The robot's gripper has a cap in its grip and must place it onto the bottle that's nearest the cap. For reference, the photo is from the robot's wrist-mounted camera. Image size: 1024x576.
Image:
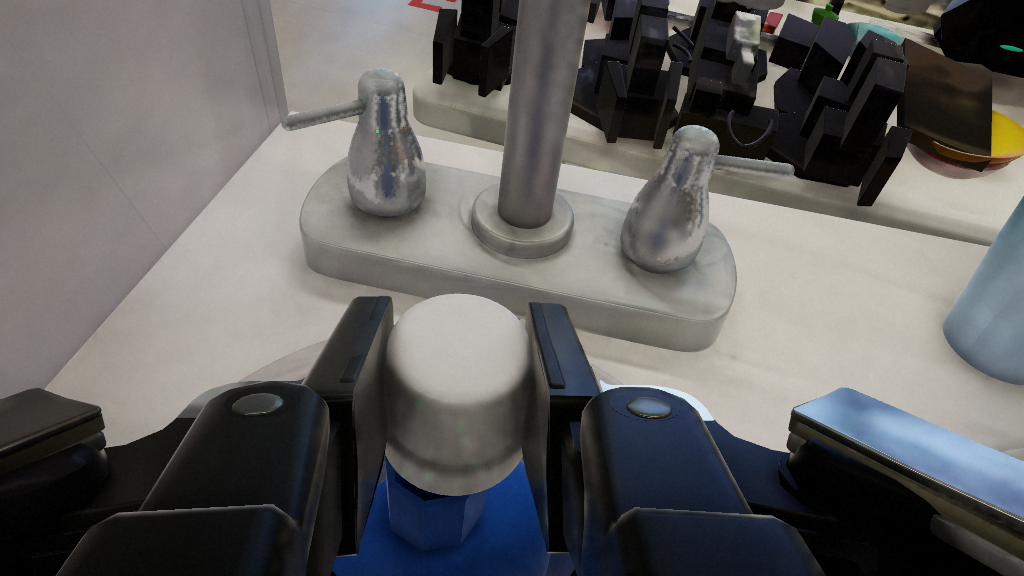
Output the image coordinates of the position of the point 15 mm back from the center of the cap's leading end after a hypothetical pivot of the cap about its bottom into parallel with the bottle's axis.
(458, 374)
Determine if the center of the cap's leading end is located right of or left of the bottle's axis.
Right
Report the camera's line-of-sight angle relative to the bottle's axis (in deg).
30 deg
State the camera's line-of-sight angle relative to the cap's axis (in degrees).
32 deg
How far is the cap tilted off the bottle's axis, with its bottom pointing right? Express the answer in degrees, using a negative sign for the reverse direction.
0
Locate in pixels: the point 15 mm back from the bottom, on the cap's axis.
(458, 375)
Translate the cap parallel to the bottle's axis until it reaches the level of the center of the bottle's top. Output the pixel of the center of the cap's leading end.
(452, 468)
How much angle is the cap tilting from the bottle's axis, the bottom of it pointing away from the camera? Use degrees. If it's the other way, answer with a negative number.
1
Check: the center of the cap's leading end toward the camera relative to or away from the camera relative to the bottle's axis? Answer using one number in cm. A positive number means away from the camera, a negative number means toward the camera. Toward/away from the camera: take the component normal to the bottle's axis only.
-0.20
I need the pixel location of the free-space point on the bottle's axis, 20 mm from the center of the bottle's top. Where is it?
(437, 397)
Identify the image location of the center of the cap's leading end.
(455, 427)
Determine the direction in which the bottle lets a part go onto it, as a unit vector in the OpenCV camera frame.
[-0.10, 0.70, 0.71]
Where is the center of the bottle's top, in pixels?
(436, 458)
